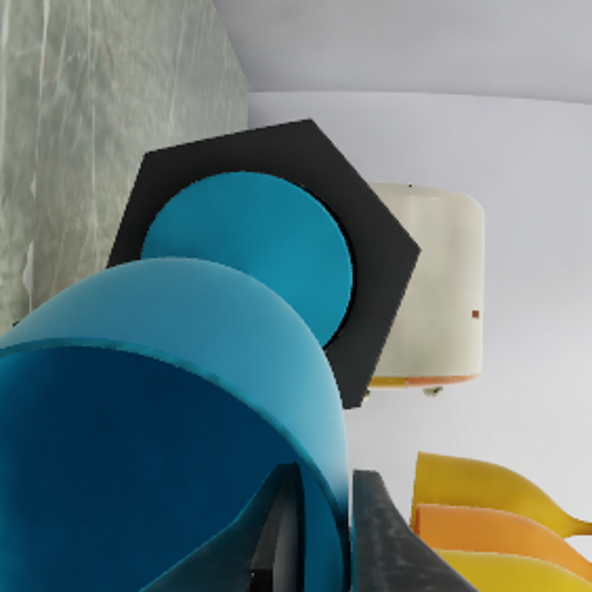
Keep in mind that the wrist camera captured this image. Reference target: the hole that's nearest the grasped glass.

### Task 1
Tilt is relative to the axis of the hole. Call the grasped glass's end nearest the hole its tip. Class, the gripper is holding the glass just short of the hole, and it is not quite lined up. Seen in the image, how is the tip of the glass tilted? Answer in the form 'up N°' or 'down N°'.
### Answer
up 16°
